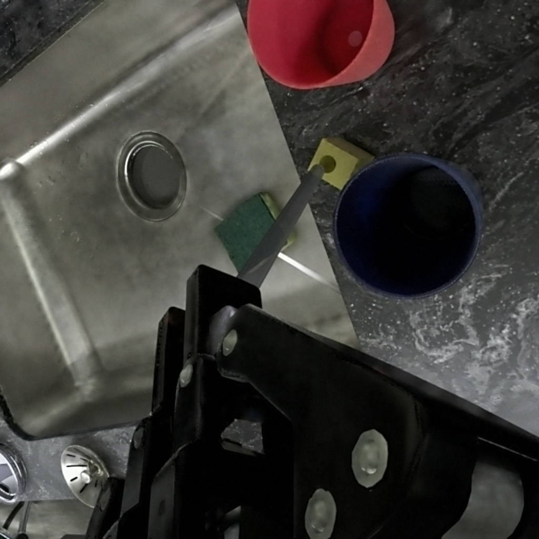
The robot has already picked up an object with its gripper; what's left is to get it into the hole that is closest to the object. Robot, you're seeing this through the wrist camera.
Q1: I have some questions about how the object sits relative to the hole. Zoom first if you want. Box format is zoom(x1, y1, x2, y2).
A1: zoom(270, 130, 370, 230)
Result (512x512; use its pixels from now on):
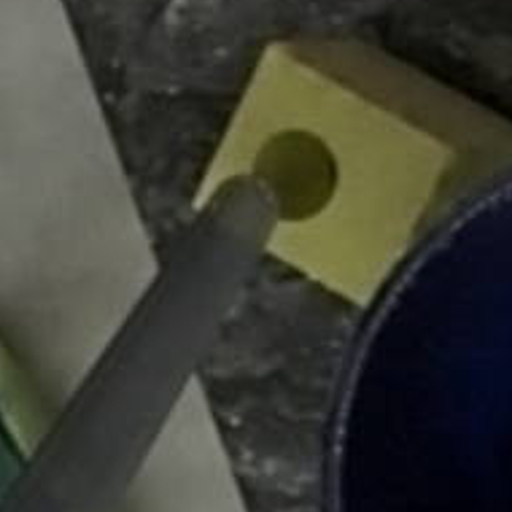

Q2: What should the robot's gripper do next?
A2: Tilt the object's back end 11° up in the image and 12° away from the camera, pivoting on its leading end. Shift the object 3.2 mm up in the image and 3.5 mm towards the camera. Then push it straight in.
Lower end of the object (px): x=244, y=209
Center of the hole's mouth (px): x=294, y=175
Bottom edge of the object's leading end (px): x=250, y=243
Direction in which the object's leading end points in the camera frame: [0.23, -0.40, 0.89]
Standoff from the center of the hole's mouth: 10.3 mm
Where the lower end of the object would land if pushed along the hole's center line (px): x=273, y=204
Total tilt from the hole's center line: 17°
